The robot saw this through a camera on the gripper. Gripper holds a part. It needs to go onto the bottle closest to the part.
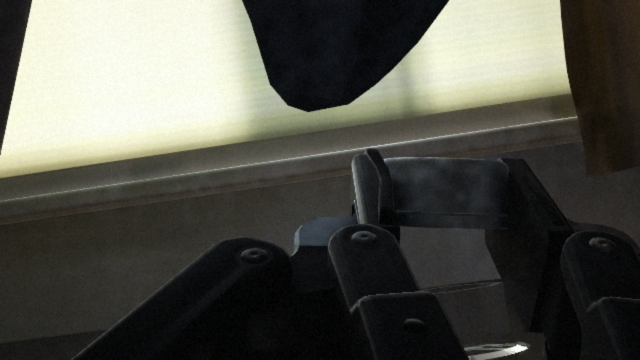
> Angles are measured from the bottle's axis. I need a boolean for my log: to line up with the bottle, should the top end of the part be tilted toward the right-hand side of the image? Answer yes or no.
no
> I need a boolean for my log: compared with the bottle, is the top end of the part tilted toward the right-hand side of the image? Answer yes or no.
yes
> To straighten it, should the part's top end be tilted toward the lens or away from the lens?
Away from the lens, 3.7 degrees.
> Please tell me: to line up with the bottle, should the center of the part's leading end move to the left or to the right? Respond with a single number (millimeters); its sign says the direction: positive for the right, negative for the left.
-0.5
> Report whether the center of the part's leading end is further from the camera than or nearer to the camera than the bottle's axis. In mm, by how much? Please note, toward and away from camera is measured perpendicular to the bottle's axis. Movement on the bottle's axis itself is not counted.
Can't tell exactly from this view: probably between 10.0 mm nearer and 6.0 mm further. A closer look or another angle would help.
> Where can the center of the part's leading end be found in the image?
[440, 225]
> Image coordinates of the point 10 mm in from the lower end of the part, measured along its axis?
[441, 179]
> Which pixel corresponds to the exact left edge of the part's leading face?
[374, 223]
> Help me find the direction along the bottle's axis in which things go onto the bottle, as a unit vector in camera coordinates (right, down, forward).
[0.12, 0.99, -0.11]
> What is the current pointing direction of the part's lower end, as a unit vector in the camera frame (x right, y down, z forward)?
[-0.03, 1.00, -0.02]
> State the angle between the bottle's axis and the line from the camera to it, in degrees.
86.8
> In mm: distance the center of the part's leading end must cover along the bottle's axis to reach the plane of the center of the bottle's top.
13.5 mm
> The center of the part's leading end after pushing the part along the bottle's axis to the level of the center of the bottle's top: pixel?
[449, 288]
